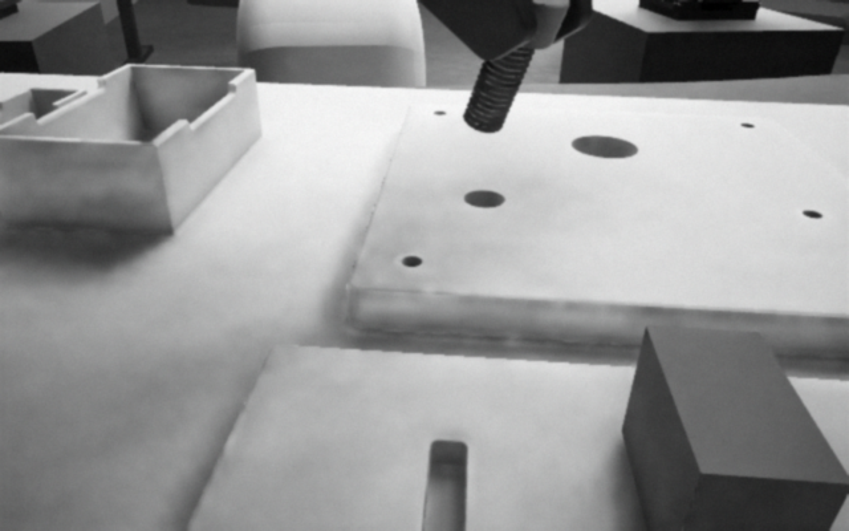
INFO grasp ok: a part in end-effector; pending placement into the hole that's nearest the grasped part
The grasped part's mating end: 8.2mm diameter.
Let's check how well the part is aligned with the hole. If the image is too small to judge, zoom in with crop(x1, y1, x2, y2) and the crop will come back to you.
crop(350, 0, 630, 280)
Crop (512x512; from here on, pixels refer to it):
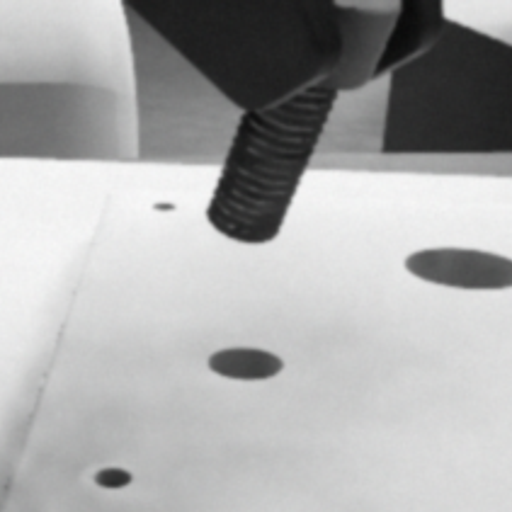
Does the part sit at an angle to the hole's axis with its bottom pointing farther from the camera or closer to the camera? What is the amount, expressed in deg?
14 deg farther
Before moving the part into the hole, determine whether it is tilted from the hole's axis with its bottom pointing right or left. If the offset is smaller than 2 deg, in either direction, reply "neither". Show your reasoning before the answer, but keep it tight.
Bottom at x=241, y=223
10 mm back along its center line: x=273, y=145
If it were straight, that would be at x=247, y=132
The difference has a component of 26.5 px right
At about 9.49 px/mm, that's 26.5 / 9.49 = 2.8 mm
Its tail end leans asin(2.8 / 10) = 16° that way, so its bottom points left
Answer: Left
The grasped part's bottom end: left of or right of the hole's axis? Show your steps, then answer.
Bottom at x=241, y=223, hole at x=245, y=362
Gap along the axis ≈ 17.4 mm
Pushed straight in, it lands at x=232, y=367
Its miss has a component of 12.6 px left
Scale that way ≈ 8.45 px/mm
Offset = 12.6 / 8.45 = 1.5 mm
Answer: Left
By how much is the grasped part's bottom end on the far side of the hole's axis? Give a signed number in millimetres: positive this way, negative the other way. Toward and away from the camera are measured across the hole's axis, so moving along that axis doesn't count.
-1.5
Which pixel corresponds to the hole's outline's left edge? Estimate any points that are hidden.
x=207, y=360
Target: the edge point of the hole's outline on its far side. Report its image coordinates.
x=246, y=347
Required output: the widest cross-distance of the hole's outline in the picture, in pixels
75
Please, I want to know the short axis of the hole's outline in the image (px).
31
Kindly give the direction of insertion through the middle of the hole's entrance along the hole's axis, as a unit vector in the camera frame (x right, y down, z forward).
[-0.02, 0.86, 0.50]
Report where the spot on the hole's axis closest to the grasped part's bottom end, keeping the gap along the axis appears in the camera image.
x=255, y=220
